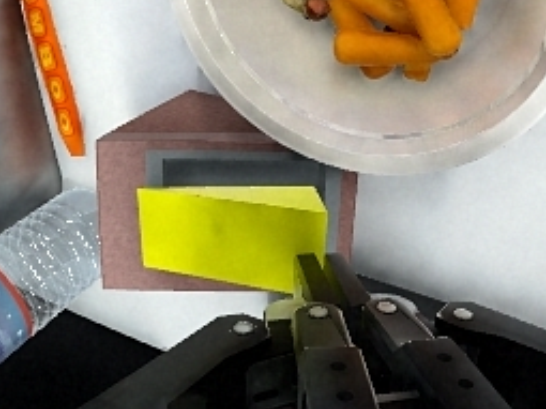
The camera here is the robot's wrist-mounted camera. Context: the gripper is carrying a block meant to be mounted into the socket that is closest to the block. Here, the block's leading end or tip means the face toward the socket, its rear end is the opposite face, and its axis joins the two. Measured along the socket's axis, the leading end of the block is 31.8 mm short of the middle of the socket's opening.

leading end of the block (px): x=226, y=226
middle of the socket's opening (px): x=244, y=203
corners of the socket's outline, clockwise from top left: x=162, y=159, x=327, y=162, x=321, y=245, x=163, y=244
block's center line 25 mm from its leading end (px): x=228, y=256
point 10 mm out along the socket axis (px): x=245, y=209
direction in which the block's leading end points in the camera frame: [0.00, -0.40, 0.92]
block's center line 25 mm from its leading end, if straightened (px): x=228, y=250
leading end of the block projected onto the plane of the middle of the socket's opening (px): x=224, y=204
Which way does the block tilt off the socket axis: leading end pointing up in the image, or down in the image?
up
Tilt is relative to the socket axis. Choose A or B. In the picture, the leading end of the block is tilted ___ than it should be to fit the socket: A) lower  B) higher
B
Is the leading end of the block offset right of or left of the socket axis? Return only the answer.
left
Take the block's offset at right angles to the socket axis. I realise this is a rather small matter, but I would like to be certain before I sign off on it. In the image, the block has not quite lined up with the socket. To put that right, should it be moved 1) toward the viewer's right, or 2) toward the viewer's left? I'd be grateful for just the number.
1
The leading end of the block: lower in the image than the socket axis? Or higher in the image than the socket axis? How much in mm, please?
lower, 0.6 mm
